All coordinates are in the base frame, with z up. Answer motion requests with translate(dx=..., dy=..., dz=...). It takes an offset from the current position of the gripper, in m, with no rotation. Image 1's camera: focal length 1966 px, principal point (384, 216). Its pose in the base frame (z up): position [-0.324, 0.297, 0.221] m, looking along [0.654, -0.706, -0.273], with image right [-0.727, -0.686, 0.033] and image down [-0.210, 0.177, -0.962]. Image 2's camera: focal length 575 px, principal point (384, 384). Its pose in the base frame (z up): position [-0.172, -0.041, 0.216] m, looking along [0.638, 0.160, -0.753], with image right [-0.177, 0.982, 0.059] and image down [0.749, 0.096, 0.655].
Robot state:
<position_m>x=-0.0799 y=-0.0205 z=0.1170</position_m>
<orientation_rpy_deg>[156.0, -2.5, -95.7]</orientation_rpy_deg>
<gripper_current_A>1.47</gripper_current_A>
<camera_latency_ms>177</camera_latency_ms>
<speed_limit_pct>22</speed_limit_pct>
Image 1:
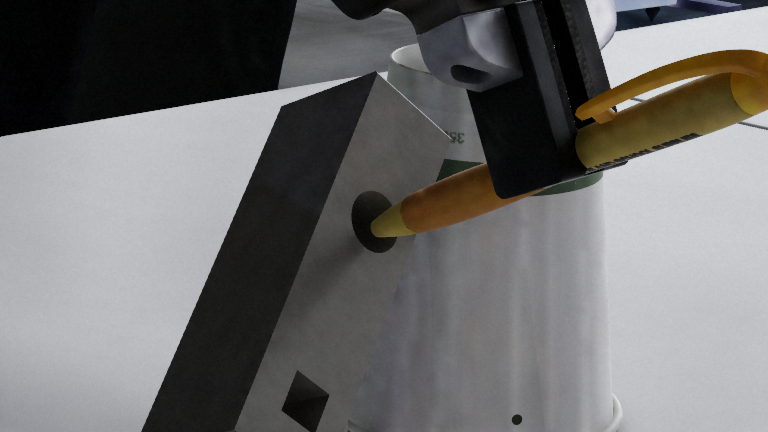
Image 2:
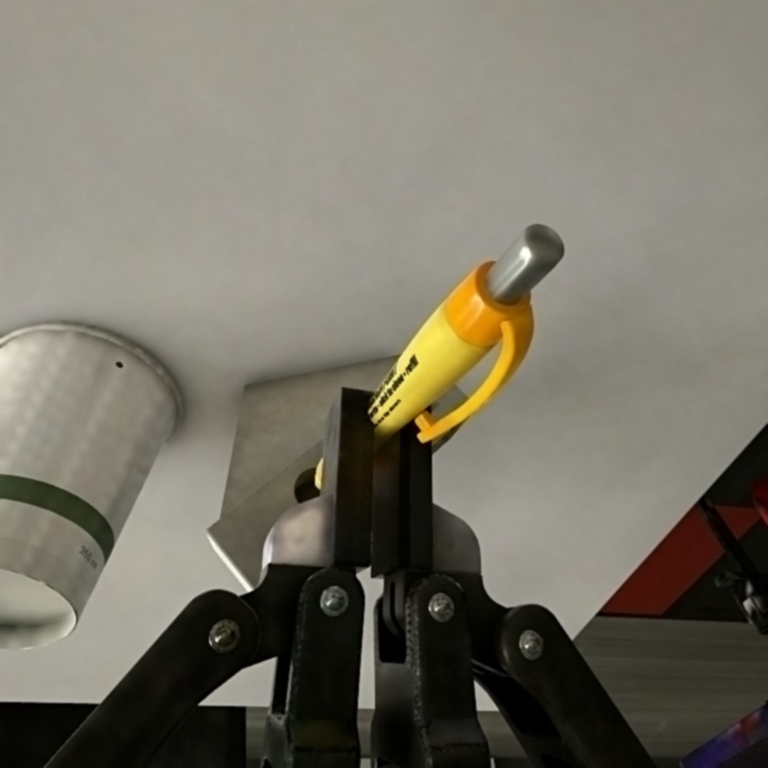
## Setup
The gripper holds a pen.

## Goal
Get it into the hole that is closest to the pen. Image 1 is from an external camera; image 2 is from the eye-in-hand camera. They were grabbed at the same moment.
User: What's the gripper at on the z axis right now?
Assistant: 0.1170
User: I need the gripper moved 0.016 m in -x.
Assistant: translate(dx=-0.0160, dy=0.0000, dz=0.0000)
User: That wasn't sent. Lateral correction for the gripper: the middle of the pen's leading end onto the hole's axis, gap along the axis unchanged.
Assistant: translate(dx=0.0007, dy=-0.0013, dz=0.0016)
